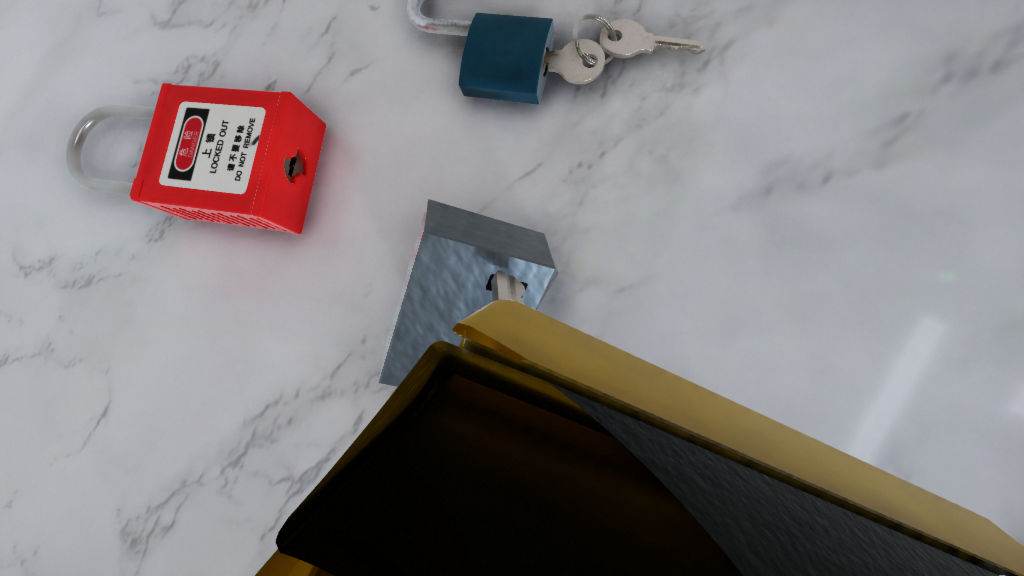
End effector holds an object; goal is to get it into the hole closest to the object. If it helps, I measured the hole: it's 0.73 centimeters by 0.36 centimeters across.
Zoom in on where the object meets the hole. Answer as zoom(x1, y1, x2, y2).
zoom(460, 220, 570, 330)
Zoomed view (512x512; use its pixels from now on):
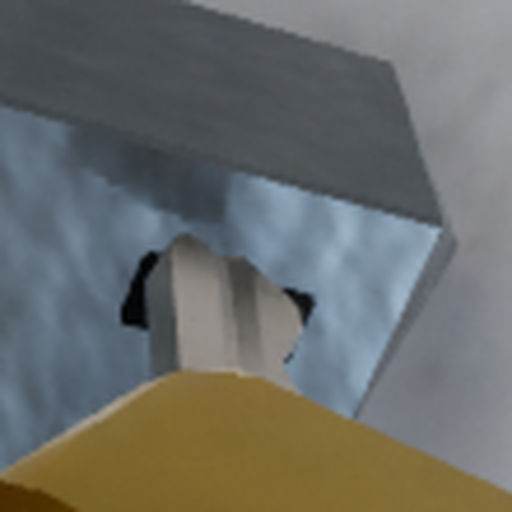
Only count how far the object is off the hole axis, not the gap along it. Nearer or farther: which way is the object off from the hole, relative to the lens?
Nearer
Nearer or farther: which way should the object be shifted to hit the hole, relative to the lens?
Farther
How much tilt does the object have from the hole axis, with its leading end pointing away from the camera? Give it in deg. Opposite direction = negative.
-0.3
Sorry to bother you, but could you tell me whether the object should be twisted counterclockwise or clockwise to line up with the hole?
Counterclockwise
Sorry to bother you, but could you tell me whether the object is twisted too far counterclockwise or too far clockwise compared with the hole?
Clockwise
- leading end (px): (210, 258)
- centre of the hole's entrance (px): (217, 309)
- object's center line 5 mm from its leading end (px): (219, 331)
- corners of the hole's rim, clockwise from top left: (144, 249), (318, 295), (286, 367), (115, 323)
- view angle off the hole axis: 32.9 deg
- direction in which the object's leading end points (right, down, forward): [-0.08, -0.55, 0.83]
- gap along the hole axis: 2.0 mm
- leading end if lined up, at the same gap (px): (221, 337)
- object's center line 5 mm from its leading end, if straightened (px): (220, 330)
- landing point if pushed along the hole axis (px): (206, 231)
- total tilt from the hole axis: 0.6 deg
